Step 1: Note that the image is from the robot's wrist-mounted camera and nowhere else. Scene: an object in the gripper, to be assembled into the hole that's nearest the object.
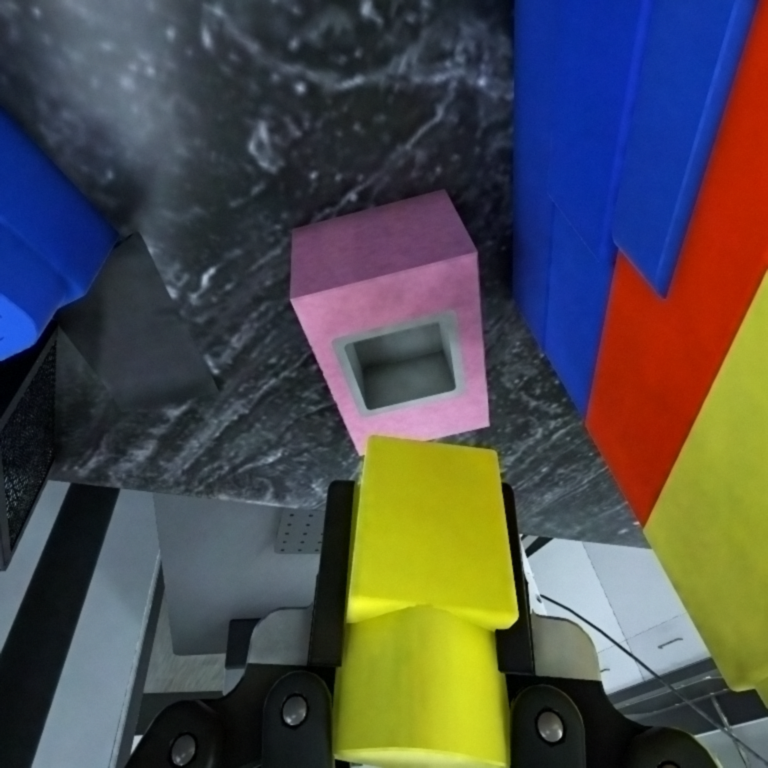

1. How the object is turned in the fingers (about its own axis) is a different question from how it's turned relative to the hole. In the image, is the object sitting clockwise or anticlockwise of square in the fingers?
clockwise
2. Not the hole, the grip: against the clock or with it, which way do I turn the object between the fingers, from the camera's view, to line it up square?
against
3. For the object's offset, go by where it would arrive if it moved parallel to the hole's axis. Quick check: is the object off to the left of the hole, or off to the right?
It's off to the left.
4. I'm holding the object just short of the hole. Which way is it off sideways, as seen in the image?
Left.
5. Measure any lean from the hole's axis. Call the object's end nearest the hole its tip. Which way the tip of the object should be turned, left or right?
It should be turned to the left.
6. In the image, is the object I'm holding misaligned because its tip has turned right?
Yes
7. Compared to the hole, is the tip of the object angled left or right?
Right.
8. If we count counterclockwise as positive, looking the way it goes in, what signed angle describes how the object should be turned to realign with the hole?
19°
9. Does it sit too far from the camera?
No.
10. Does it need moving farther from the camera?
Yes.
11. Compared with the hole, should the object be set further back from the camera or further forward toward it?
Further back
